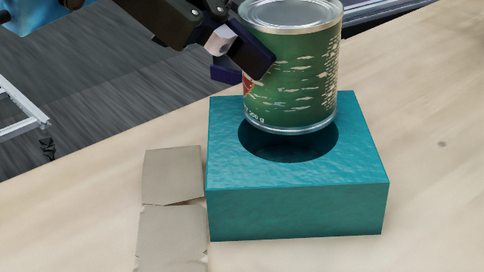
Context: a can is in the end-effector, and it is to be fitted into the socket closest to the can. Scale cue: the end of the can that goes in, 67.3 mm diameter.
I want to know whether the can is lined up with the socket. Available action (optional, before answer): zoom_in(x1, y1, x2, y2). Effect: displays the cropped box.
zoom_in(110, 0, 380, 270)
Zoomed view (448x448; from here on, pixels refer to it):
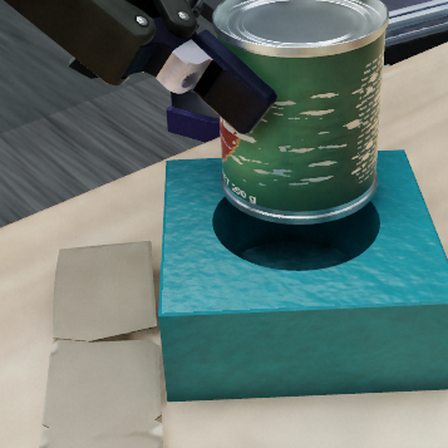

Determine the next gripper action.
Shift the can 0.9 mm left and 25.4 mm closer to the camera. Then slide it straight in.

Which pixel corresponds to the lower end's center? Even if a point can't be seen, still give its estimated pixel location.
(298, 181)

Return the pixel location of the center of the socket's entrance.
(295, 218)

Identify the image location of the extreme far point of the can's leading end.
(299, 142)

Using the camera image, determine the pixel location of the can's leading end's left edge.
(221, 180)

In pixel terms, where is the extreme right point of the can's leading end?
(377, 181)

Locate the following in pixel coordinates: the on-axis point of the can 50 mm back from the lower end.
(299, 74)

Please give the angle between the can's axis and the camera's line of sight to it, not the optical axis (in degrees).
58.2 deg

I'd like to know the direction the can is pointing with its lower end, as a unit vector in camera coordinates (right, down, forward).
[0.05, 0.82, 0.57]

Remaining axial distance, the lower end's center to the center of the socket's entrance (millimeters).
2.1 mm

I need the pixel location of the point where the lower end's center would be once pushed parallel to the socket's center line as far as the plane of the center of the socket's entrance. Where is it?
(298, 185)
